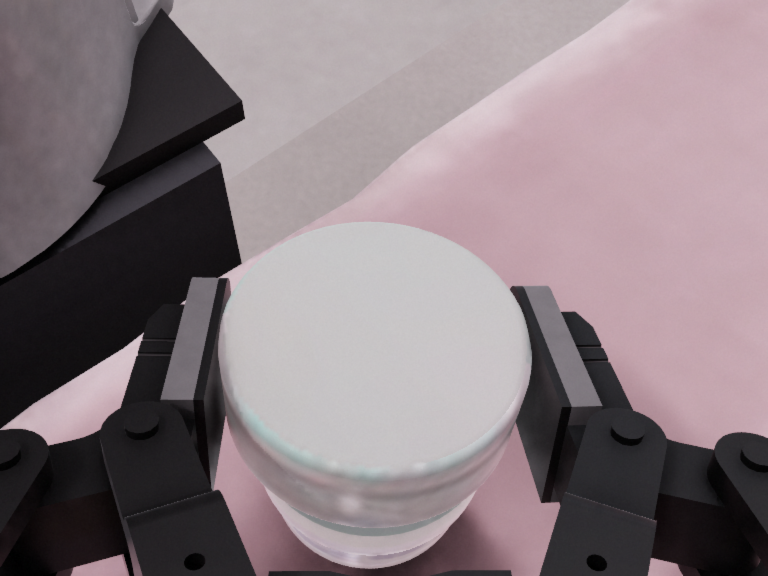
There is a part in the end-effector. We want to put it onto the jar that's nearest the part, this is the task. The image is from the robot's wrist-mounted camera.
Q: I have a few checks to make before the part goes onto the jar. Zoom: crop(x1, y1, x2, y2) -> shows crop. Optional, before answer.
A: crop(120, 146, 550, 576)
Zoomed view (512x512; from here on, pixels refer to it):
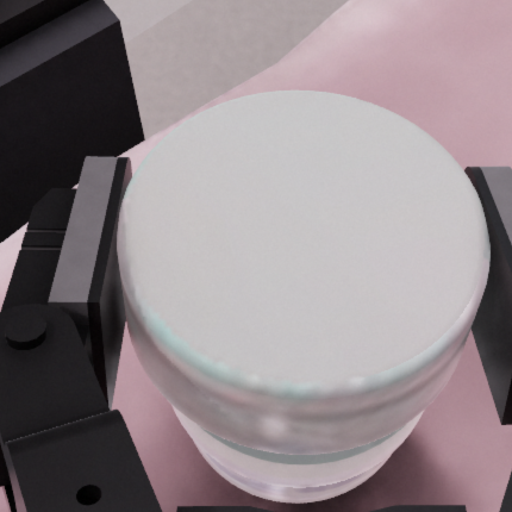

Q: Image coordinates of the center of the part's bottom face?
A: (298, 294)

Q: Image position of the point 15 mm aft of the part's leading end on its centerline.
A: (304, 240)

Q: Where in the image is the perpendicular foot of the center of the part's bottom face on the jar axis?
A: (303, 293)

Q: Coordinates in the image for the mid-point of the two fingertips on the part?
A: (299, 216)

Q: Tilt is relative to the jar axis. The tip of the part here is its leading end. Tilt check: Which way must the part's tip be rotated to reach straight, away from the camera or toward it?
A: The tip must be rotated 11° away from the camera.

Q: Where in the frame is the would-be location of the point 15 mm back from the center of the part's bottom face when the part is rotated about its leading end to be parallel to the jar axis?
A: (300, 257)

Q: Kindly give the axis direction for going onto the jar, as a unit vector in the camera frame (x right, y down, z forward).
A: [-0.04, 0.48, 0.88]

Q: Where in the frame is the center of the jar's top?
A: (301, 312)

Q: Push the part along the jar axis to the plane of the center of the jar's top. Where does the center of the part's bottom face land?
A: (297, 313)
